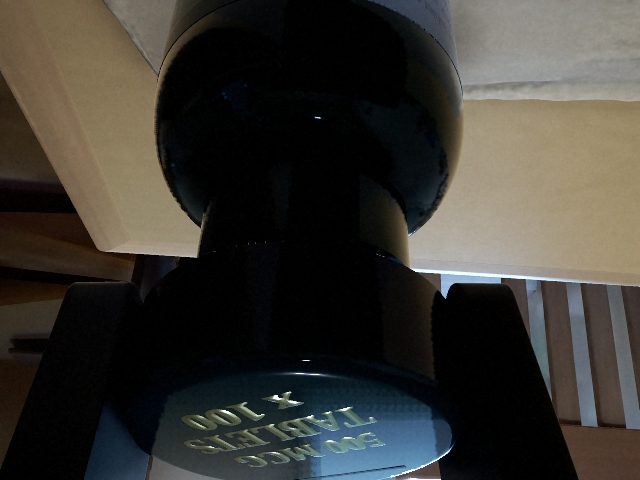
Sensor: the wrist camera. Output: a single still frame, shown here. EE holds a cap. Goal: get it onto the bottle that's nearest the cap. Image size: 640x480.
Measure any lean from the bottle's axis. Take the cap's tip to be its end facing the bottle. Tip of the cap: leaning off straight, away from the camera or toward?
Away

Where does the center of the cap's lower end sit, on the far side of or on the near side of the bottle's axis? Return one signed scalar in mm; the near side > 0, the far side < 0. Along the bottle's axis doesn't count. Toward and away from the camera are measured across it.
2.3

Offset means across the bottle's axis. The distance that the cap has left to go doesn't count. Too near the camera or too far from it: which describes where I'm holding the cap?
Too near the camera.

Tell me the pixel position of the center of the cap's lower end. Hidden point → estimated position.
(298, 333)

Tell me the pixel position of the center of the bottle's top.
(303, 285)

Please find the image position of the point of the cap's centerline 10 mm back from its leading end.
(295, 407)

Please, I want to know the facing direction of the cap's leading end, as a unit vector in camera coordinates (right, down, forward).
[0.01, -0.77, 0.64]

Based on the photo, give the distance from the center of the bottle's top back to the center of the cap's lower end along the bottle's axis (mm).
8.0 mm

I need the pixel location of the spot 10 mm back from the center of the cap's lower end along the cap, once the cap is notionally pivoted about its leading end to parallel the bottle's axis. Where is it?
(294, 412)

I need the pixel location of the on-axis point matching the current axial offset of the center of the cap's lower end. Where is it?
(300, 339)

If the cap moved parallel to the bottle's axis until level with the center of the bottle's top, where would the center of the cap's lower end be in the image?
(300, 278)
